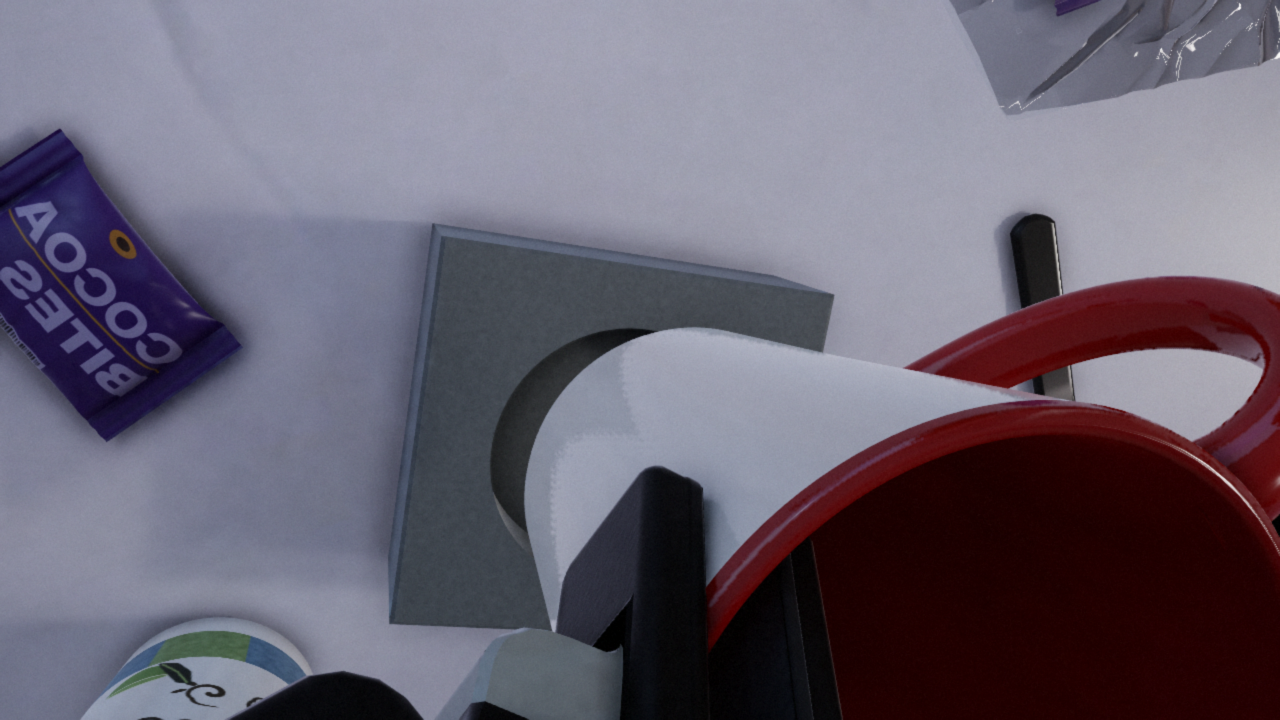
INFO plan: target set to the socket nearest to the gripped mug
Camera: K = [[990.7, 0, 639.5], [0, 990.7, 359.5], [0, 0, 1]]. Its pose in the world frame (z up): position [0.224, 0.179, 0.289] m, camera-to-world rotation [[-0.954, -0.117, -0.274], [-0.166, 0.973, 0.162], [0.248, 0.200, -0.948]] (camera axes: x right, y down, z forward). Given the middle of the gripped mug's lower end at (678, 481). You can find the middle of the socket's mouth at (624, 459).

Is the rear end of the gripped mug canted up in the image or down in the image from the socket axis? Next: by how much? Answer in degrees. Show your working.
Leading end at (678, 481)
50 mm back along its center line: (776, 576)
If it were straight, that would be at (766, 578)
The difference has a component of 0.4 px up in the image
At about 5.72 px/mm, that's 0.4 / 5.72 = 0.1 mm
Its rear end leans asin(0.1 / 50) = 0° that way
=> 0°
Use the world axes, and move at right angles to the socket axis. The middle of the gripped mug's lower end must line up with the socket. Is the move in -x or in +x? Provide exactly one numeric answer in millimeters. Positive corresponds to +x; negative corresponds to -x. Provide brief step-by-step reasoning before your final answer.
Move right ≈ 1.1 mm, along [-0.99, -0.17, 0.00]
Move down in the image ≈ 12.2 mm, along [-0.17, 0.99, 0.00]
x: 1.1 × -0.99 + 12.2 × -0.17 = -3.2 mm
=> -3.2
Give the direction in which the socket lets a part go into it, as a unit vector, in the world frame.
[0.00, 0.00, -1.00]
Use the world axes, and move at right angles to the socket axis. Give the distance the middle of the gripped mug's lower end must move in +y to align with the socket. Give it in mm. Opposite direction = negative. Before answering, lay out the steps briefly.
Move right ≈ 1.1 mm, along [-0.99, -0.17, 0.00]
Move down in the image ≈ 12.2 mm, along [-0.17, 0.99, 0.00]
y: 1.1 × -0.17 + 12.2 × 0.99 = 11.9 mm
=> 11.9
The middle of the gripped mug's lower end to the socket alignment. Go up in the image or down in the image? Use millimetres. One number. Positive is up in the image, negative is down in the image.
-12.2
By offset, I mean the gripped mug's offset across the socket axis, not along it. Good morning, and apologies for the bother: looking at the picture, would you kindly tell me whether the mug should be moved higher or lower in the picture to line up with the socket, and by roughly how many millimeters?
Lower, by 12.2 mm
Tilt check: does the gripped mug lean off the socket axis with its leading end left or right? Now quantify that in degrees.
2° left
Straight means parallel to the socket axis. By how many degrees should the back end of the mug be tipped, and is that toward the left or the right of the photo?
2°, toward the left.
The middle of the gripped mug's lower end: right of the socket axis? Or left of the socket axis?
Left
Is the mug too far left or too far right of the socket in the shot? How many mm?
Left, 1.1 mm
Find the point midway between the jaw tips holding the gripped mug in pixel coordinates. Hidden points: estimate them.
(682, 552)
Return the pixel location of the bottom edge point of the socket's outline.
(624, 583)
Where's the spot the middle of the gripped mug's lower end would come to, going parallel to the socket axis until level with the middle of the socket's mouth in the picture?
(619, 415)
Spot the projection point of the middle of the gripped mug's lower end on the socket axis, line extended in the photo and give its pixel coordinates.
(683, 535)
